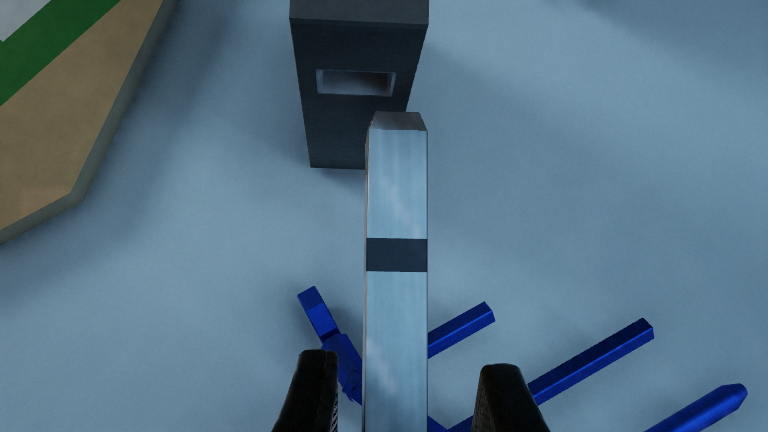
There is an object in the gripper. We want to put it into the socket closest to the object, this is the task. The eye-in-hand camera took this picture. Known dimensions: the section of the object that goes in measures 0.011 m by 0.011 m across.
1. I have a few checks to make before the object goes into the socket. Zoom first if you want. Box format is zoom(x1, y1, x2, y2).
zoom(270, 60, 600, 390)
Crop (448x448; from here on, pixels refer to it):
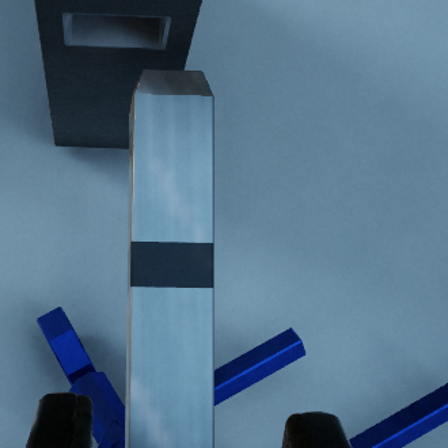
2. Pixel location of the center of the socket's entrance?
(115,31)
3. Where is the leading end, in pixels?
(170,78)
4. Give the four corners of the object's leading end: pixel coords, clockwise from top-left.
(139,67), (207,69), (200,88), (136,86)
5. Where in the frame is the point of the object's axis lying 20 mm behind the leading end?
(169,219)
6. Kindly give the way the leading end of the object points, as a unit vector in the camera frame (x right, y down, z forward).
[0.01, -0.98, 0.18]
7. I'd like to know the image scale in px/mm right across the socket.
7.5
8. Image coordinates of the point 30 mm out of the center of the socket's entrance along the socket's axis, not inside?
(108,255)
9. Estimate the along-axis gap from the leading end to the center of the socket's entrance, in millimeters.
3.7
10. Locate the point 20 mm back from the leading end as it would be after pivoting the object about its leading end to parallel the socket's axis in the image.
(166,219)
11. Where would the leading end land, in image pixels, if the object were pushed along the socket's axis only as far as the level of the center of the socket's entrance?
(171,52)
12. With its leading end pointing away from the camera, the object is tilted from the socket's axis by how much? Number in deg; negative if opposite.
1
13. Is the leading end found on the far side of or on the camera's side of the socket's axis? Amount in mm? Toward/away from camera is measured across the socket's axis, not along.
8.3 mm to the far side
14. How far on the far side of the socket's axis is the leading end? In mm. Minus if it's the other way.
8.3
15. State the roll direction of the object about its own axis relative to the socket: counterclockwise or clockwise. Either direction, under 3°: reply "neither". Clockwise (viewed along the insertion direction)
neither
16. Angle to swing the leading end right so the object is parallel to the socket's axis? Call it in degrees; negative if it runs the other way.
1
